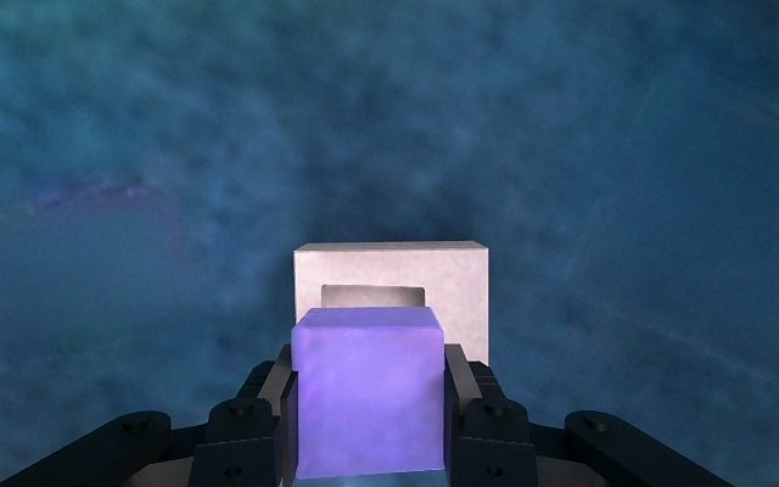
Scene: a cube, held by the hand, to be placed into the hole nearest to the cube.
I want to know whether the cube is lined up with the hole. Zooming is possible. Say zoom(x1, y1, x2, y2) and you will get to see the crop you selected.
zoom(240, 160, 540, 460)
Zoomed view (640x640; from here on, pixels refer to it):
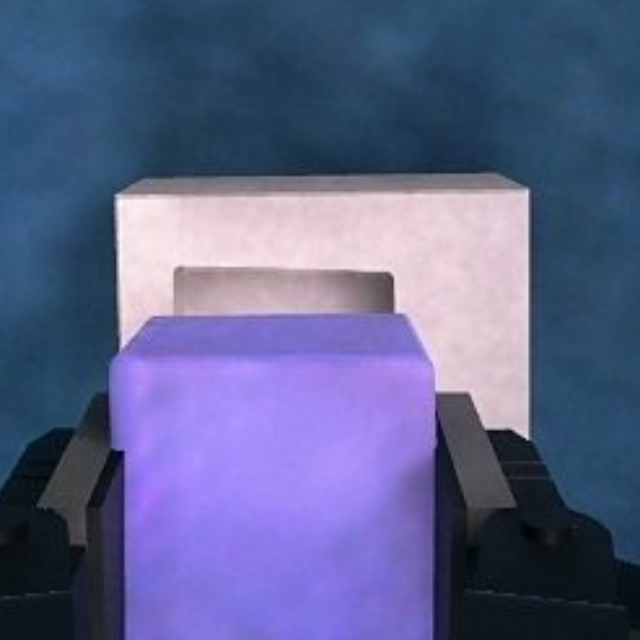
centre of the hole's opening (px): (284, 372)
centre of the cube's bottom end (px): (283, 434)
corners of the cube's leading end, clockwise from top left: (143, 316), (410, 303), (421, 552), (156, 565)
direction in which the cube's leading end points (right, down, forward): [-0.01, -0.05, 1.00]
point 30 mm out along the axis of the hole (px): (280, 417)
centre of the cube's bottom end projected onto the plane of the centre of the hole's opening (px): (290, 344)

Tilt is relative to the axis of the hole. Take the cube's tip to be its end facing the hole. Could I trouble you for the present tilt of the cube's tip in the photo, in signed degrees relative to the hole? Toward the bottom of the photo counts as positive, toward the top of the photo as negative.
+2°

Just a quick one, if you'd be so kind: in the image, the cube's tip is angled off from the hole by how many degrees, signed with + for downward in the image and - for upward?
+2°

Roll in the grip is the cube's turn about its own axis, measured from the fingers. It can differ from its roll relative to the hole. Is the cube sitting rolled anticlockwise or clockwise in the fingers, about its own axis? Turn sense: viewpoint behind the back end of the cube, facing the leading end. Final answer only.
anticlockwise

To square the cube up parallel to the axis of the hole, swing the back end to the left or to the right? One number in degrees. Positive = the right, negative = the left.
0

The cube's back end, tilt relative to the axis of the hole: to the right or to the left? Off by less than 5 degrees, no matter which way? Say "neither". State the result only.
neither

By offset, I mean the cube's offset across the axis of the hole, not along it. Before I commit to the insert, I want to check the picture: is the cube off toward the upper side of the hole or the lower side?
It's off toward the upper side in the picture.

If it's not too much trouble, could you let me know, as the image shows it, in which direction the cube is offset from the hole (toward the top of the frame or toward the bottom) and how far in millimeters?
Toward the top of the frame, 5.6 mm
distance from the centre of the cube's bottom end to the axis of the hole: 5.7 mm
